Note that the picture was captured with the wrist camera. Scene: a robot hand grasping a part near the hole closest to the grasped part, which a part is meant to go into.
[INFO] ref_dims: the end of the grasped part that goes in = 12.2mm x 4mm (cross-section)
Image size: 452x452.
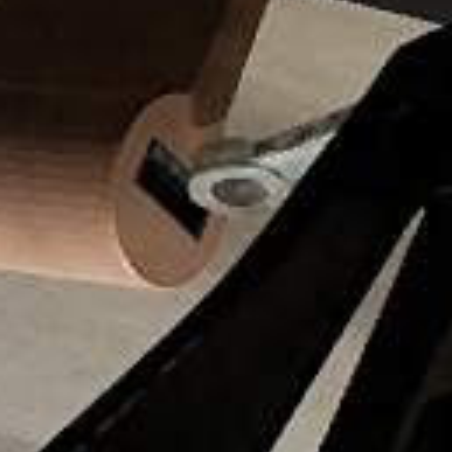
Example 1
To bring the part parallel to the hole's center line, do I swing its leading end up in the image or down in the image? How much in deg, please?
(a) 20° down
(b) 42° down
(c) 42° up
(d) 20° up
d
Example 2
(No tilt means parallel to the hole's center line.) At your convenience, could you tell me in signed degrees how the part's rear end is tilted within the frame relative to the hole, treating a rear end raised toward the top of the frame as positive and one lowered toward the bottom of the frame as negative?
+20°
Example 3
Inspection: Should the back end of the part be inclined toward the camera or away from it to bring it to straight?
The back end should be inclined 6° away from the camera.
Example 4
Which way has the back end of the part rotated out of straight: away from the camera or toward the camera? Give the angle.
Toward the camera, 6°
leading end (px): (202, 192)
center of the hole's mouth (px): (176, 190)
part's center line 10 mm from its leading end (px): (264, 169)
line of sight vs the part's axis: 52°
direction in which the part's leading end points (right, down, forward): [-0.83, 0.29, 0.48]
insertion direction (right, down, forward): [-0.90, -0.07, 0.43]
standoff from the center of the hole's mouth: 4 mm
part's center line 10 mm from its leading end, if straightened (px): (270, 198)
